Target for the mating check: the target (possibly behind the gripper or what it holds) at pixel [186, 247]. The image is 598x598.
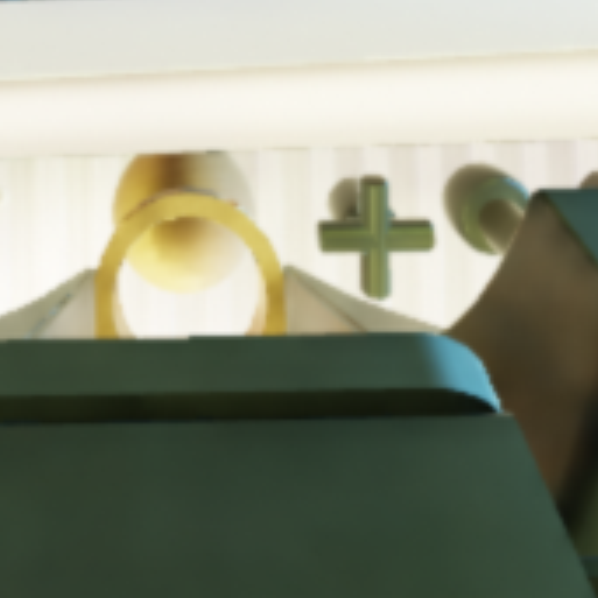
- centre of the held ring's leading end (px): (188, 283)
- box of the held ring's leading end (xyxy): [100, 186, 278, 388]
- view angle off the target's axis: 27.1 degrees
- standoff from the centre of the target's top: 15.7 mm
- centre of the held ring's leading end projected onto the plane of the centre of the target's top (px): (185, 248)
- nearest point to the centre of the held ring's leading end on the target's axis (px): (190, 282)

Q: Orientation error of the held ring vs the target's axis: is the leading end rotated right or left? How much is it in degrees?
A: right, 0.3 degrees

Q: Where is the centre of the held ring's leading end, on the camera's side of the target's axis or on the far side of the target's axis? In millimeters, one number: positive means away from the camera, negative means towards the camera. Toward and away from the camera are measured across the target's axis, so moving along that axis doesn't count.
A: 0.3

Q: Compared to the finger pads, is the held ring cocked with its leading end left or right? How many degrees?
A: right, 0.1 degrees

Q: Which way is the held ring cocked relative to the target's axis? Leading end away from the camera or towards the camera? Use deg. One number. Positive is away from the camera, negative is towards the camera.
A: 17.9

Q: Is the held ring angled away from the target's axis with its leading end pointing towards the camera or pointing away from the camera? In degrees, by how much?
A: away, 17.9 degrees
